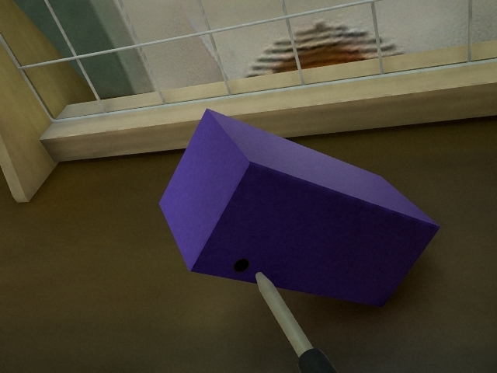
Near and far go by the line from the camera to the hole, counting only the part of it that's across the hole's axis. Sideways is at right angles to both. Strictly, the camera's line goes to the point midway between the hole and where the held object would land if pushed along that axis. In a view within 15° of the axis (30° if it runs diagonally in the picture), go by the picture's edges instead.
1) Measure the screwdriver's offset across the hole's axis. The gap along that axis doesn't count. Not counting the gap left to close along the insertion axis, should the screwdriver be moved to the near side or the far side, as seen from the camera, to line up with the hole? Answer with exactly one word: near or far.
far
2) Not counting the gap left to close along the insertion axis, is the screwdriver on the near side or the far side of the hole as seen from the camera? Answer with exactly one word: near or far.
near
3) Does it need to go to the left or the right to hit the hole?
left
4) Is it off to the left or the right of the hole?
right
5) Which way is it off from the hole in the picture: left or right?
Right
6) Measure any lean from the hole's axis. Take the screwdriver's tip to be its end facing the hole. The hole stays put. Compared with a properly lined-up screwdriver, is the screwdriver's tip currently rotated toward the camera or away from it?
The tip is rotated 2° toward the camera.
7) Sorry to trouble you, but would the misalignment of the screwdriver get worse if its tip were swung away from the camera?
No
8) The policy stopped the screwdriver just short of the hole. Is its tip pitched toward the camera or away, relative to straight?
Its tip is pitched toward the camera.
